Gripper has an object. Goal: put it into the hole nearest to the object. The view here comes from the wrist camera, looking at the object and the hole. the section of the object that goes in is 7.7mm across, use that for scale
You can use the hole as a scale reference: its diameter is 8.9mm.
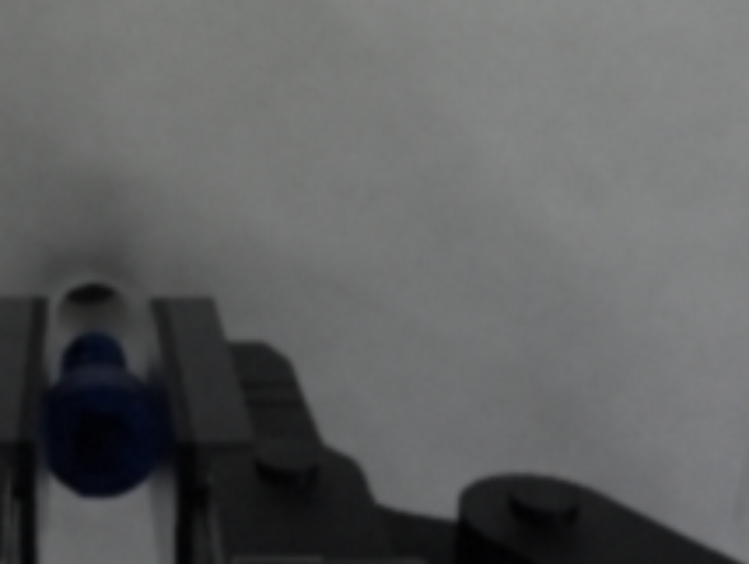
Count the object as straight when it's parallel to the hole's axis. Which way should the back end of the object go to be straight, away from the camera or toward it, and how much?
Away from the camera, 11 degrees.
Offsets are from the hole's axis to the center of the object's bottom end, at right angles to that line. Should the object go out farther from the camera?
No
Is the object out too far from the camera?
Yes
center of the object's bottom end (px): (93, 363)
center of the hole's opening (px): (93, 319)
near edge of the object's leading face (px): (90, 331)
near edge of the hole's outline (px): (89, 285)
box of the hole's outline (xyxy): [55, 285, 130, 352]
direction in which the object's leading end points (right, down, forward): [0.01, -0.14, 0.99]
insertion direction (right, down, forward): [-0.01, -0.32, 0.95]
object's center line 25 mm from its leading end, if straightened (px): (105, 481)
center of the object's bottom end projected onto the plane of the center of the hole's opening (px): (91, 346)
